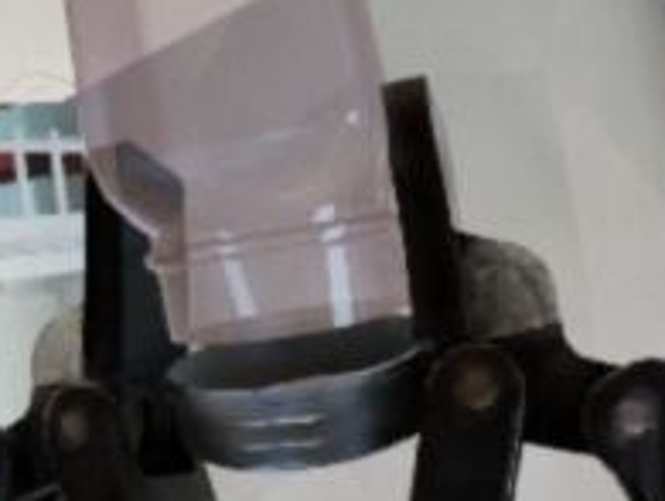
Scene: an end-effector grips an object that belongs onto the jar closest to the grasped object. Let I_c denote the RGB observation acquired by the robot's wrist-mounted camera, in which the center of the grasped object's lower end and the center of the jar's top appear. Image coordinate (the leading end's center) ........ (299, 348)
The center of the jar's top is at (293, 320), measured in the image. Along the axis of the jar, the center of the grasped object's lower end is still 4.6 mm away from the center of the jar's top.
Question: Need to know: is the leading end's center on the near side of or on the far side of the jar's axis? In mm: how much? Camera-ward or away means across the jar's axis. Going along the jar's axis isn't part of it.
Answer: Unclear from this view: probably between 15.0 mm to the near side and 4.0 mm to the far side. A closer look or another angle would help.
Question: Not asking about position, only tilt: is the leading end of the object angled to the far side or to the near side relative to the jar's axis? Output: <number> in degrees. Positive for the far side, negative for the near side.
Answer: -5
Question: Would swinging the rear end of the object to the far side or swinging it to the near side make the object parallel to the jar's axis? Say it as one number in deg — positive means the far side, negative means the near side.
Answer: -5
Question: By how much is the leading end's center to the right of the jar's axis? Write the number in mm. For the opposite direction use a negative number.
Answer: 0.2
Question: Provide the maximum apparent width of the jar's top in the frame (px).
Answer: 246
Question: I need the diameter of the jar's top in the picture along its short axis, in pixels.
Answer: 27
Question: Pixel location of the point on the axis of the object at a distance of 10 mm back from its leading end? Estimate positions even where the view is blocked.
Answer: (309, 408)
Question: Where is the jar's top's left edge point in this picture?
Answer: (172, 338)
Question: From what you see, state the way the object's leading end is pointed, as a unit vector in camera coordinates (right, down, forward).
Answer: [-0.17, -0.98, 0.05]
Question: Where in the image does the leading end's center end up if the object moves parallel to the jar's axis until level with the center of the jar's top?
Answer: (294, 319)
